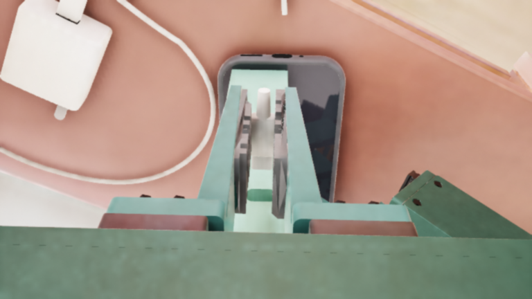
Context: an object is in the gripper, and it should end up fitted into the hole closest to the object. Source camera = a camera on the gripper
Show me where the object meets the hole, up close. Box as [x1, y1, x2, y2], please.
[110, 70, 310, 270]
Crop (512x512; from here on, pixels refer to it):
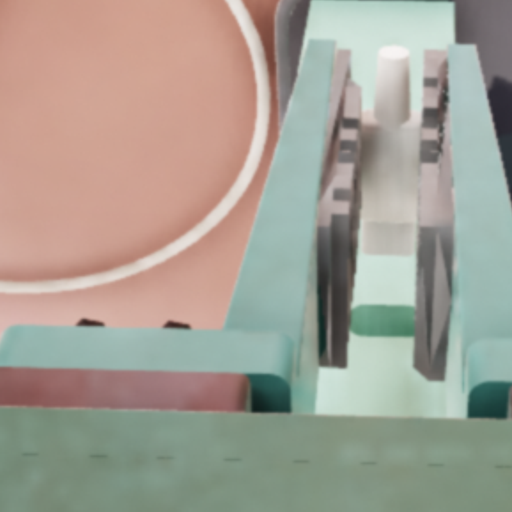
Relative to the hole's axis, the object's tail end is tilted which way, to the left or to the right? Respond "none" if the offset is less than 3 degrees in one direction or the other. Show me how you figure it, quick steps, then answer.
Leading end at [387, 252]
30 mm back along its center line: [393, 79]
If it were straight, that would be at [388, 84]
The difference has a component of 4.7 px to the right
At about 7.0 px/mm, that's 4.7 / 7.0 = 0.7 mm
Its tail end leans asin(0.7 / 30) = 1° that way, so its leading end points to the left
So: none
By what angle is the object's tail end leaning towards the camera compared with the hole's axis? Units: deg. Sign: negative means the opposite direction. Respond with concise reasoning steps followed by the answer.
If it were straight, the object would be seen about 53° from end-on
It's seen about 56° from end-on
Its tail end leans 56 - 53 = 3° further from the camera, so its leading end points nearer to the camera
So: -3
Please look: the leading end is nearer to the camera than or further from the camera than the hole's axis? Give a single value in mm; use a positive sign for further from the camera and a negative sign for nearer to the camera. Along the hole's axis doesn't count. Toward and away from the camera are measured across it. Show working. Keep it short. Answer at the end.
Leading end at [387, 252], hole at [386, 320]
Gap along the axis ≈ 21.1 mm
Pushed straight in, it lands at [387, 354]
Its miss has a component of 33.6 px nearer to the camera
Scale that way ≈ 3.94 px/mm
Offset = 33.6 / 3.94 = 8.5 mm
So: -8.5
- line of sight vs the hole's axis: 50 degrees
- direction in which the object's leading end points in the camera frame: [-0.03, 0.85, 0.53]
